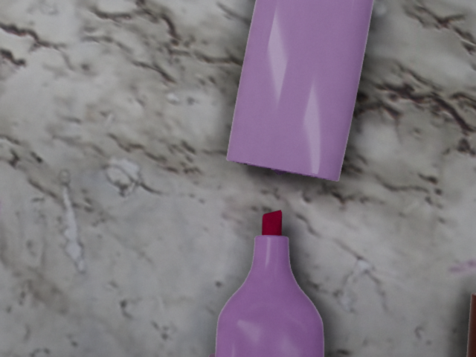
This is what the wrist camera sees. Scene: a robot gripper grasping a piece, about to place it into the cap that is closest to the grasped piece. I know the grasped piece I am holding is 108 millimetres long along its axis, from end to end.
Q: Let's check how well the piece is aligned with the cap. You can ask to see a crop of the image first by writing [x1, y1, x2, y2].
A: [170, 70, 450, 350]
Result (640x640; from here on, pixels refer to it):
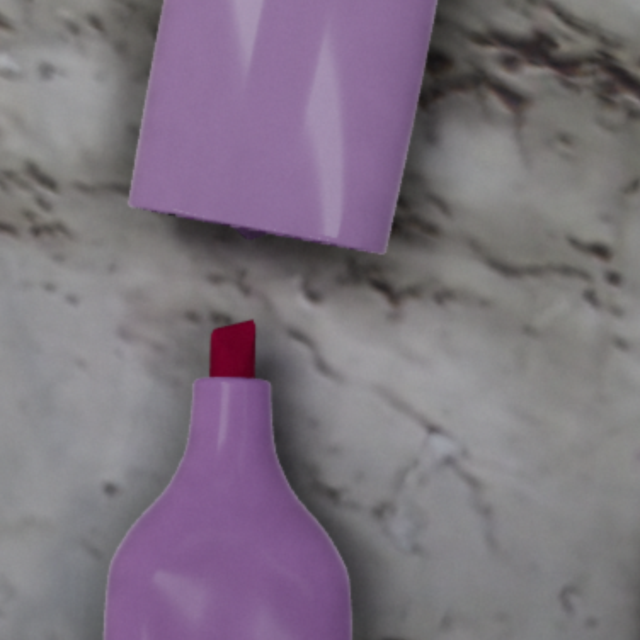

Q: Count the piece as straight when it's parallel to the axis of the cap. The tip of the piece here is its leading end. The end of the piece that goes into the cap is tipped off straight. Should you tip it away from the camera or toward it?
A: toward

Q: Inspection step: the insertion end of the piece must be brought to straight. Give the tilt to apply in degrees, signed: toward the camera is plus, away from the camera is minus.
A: 12.5°

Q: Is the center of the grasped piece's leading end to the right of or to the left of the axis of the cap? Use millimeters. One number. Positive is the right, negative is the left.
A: -0.5

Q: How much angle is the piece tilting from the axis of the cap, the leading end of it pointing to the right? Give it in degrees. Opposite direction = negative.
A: -9.5

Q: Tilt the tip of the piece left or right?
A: Right

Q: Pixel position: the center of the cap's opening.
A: x=255, y=230

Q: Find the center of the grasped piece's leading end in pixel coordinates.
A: x=233, y=318

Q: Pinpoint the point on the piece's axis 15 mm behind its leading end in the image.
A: x=230, y=481

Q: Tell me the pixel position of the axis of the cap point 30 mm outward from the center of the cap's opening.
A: x=194, y=549

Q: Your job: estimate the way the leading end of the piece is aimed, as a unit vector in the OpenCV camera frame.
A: [0.03, -0.98, 0.20]

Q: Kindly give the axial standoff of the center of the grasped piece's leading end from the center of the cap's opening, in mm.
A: 8.6

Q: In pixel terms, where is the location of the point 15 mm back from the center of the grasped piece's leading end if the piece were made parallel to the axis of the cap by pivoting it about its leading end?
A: x=203, y=475

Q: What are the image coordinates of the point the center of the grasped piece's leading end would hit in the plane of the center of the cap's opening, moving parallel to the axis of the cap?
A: x=250, y=229
